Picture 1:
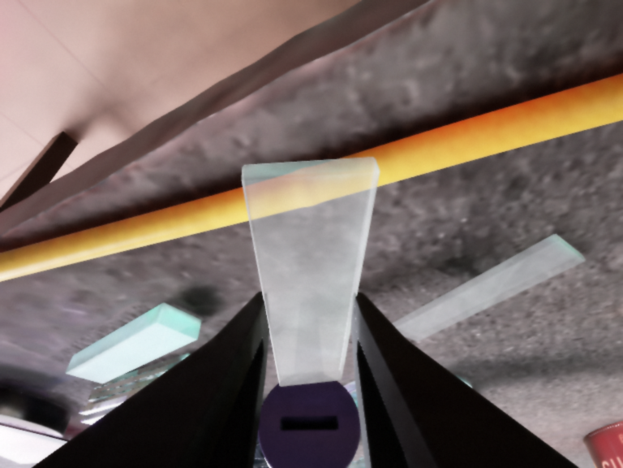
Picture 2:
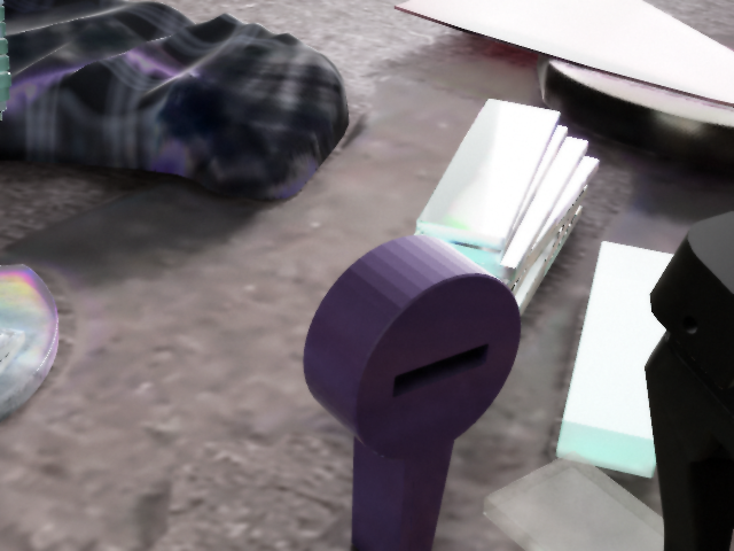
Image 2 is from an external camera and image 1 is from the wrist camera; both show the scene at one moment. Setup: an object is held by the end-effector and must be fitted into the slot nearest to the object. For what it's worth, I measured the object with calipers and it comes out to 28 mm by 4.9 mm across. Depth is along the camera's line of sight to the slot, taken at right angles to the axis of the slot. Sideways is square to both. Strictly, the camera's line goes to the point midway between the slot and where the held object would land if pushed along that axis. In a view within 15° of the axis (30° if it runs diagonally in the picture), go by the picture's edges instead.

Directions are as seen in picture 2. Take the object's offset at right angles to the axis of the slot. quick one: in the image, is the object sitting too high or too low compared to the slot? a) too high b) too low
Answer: b
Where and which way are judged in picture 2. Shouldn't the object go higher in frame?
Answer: Yes
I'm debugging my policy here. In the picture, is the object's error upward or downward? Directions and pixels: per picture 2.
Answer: Downward
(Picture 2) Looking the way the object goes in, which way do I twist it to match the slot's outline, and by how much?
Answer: Clockwise, 5.1°
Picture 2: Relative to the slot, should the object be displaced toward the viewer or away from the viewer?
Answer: Toward the viewer
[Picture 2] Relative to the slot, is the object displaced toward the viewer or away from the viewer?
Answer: Away from the viewer
